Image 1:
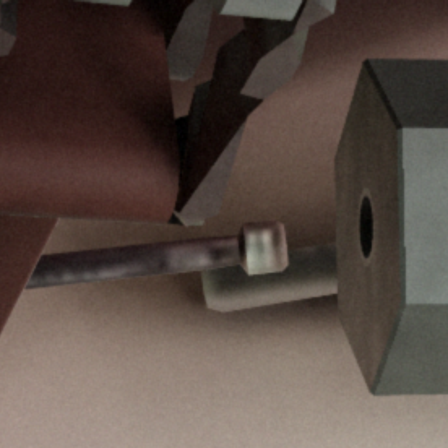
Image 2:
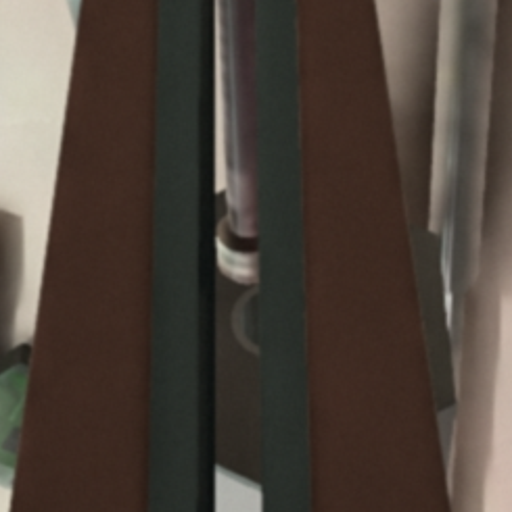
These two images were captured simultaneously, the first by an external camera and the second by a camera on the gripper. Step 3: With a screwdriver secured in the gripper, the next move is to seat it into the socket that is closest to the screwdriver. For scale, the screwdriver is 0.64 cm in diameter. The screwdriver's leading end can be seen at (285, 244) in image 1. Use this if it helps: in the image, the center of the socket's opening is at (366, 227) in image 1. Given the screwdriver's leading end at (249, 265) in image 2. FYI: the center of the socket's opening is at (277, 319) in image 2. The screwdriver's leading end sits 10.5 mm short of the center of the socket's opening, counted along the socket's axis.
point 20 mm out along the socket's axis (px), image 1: (206, 227)
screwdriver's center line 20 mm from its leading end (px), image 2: (243, 115)
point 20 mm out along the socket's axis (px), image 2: (274, 209)
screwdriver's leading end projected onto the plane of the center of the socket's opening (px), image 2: (252, 320)
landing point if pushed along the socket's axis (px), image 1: (368, 244)
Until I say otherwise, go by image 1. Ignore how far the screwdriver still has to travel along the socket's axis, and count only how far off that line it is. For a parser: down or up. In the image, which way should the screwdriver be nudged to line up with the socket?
up
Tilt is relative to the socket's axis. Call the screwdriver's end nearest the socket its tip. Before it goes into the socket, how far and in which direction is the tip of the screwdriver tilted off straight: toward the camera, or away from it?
9.4° toward the camera
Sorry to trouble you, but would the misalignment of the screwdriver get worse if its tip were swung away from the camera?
No
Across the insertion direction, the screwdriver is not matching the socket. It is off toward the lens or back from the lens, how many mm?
Toward the lens, 1.5 mm.
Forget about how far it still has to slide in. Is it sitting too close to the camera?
Yes
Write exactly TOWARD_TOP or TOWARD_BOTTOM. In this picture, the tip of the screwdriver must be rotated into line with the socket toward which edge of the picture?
TOWARD_BOTTOM
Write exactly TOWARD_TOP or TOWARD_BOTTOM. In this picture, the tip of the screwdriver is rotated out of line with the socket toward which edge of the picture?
TOWARD_TOP
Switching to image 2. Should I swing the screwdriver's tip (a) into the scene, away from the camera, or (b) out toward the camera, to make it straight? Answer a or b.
a
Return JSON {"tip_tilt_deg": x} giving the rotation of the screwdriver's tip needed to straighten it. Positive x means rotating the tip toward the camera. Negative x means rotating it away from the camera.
{"tip_tilt_deg": -11.1}
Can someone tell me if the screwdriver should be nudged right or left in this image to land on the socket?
It should be nudged right.
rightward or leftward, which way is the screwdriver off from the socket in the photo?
leftward
